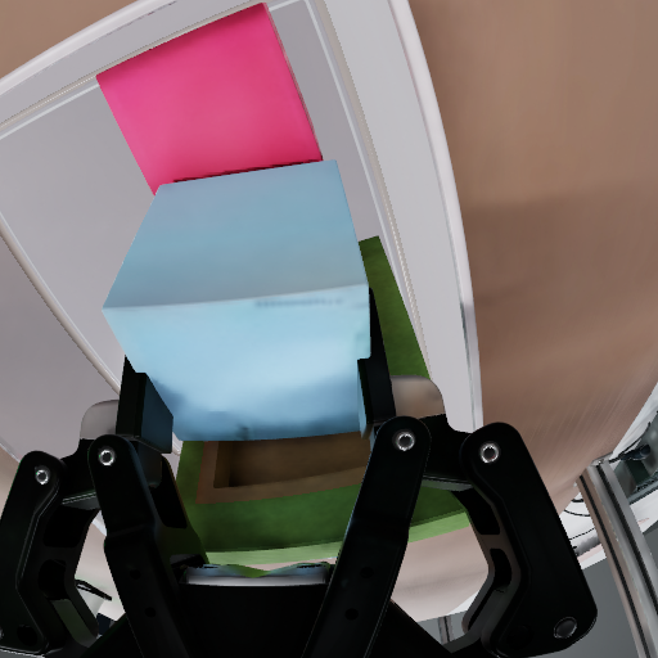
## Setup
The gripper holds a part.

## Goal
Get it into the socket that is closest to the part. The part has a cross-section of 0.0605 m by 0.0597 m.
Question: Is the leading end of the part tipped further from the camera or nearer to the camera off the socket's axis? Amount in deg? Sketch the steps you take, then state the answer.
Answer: Leading end at [273, 365]
50 mm back along its center line: [245, 254]
If it were straight, that would be at [217, 253]
The difference has a component of 10.5 px nearer to the camera
At about 1.71 px/mm, that's 10.5 / 1.71 = 6.1 mm
Its back end leans asin(6.1 / 50) = 7° that way, so its leading end points further from the camera
Answer: Further, 7°

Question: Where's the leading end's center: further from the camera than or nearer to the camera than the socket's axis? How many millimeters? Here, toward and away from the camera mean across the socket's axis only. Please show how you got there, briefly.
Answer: Leading end at [273, 365], socket at [296, 408]
Gap along the axis ≈ 22.0 mm
Pushed straight in, it lands at [292, 400]
Its miss has a component of 8.4 px further from the camera
Scale that way ≈ 1.97 px/mm
Offset = 8.4 / 1.97 = 4.3 mm
Answer: Further, 4.3 mm

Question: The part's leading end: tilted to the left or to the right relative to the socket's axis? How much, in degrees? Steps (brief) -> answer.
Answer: Leading end at [273, 365]
50 mm back along its center line: [245, 254]
If it were straight, that would be at [217, 253]
The difference has a component of 24.1 px to the right
At about 3.53 px/mm, that's 24.1 / 3.53 = 6.8 mm
Its back end leans asin(6.8 / 50) = 8° that way, so its leading end points to the left
Answer: Left, 8°

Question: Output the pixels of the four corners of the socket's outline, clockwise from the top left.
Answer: [228, 365], [364, 332], [391, 459], [212, 488]

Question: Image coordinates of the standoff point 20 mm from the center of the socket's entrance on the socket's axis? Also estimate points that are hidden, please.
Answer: [279, 376]

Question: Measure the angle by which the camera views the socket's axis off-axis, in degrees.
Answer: 39°

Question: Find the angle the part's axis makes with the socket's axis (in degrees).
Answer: 11°
